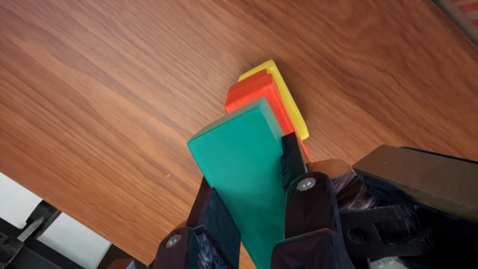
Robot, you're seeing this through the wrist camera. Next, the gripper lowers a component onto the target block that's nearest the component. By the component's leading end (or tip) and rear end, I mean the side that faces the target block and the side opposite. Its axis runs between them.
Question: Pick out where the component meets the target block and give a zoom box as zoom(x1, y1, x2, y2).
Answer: zoom(130, 9, 390, 269)
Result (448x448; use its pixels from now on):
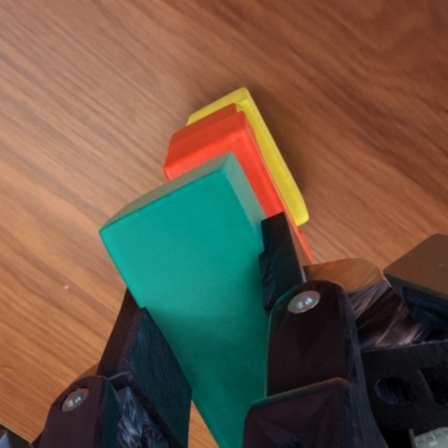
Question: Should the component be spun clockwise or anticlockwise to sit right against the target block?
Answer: clockwise
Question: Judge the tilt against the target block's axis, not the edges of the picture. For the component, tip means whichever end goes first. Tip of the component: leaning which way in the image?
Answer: Right
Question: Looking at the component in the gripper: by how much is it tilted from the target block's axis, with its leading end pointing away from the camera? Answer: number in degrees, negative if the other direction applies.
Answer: +8
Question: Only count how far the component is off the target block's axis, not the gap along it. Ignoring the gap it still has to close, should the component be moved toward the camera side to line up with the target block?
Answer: No
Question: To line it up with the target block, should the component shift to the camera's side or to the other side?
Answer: the other side
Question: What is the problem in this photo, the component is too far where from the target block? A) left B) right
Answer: A
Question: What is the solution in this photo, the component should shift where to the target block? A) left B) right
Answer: B
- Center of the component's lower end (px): (235, 279)
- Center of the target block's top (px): (243, 230)
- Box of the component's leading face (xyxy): [129, 148, 338, 396]
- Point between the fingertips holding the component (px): (225, 280)
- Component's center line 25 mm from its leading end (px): (228, 320)
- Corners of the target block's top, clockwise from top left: (158, 168), (246, 126), (322, 287), (240, 319)
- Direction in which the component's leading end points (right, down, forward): [0.14, -0.24, 0.96]
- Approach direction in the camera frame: [0.07, -0.37, 0.92]
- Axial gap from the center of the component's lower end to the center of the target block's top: 0.0384 m
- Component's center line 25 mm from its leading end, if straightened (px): (236, 335)
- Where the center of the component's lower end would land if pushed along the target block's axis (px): (234, 220)
